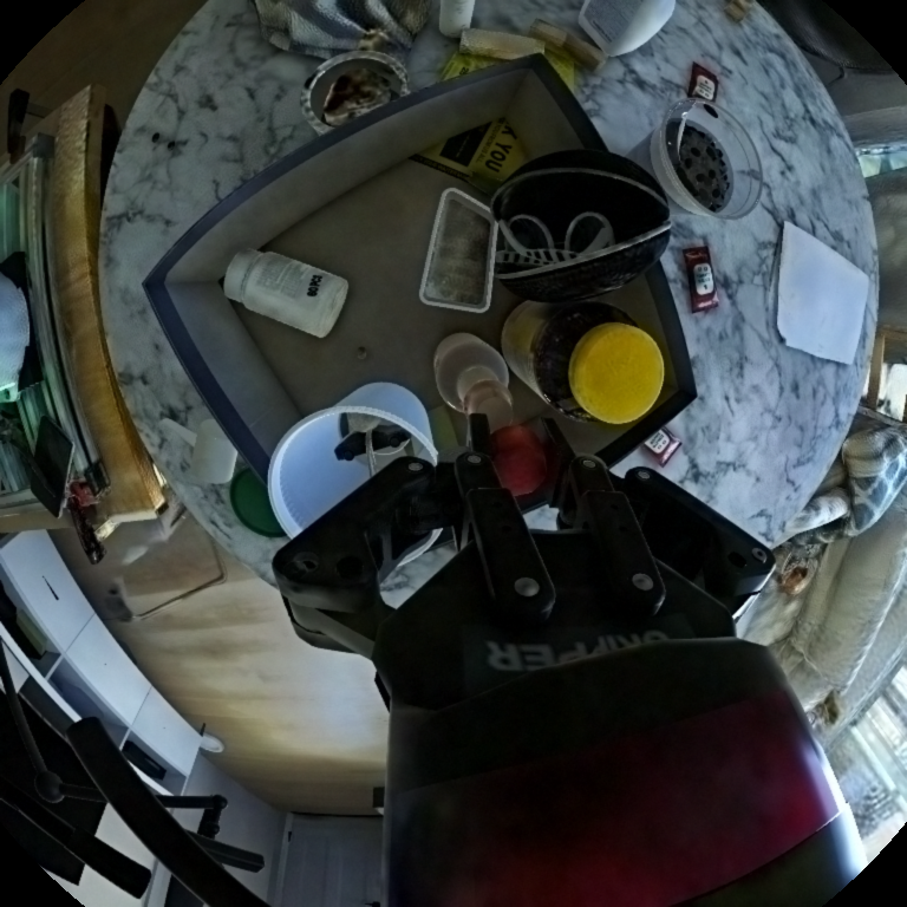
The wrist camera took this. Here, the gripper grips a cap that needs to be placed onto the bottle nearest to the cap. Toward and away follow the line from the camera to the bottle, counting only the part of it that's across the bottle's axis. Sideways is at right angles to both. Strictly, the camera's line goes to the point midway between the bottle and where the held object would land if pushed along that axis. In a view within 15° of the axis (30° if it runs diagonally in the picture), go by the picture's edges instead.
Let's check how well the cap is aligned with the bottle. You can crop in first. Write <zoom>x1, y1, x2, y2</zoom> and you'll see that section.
<zoom>430, 350, 560, 480</zoom>
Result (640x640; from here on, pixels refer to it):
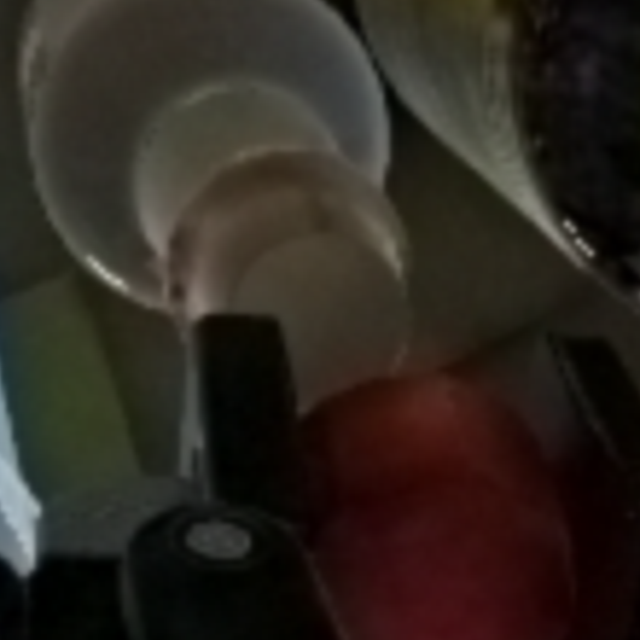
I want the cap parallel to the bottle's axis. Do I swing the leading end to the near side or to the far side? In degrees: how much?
10.5° to the far side
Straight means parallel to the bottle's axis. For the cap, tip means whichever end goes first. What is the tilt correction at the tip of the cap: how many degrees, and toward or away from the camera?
10.5° away from the camera
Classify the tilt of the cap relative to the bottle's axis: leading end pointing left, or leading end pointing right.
Right
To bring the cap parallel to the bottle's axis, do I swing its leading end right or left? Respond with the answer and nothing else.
Left
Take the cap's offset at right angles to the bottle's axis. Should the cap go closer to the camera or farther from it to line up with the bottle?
Closer
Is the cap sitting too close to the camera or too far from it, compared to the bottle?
Too far
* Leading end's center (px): [403, 498]
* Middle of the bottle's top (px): [317, 323]
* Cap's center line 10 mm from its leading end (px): [420, 571]
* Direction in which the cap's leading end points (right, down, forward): [-0.02, -0.58, 0.81]
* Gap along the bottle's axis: 29.8 mm
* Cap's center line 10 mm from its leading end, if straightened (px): [429, 545]
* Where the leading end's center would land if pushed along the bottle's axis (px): [341, 385]
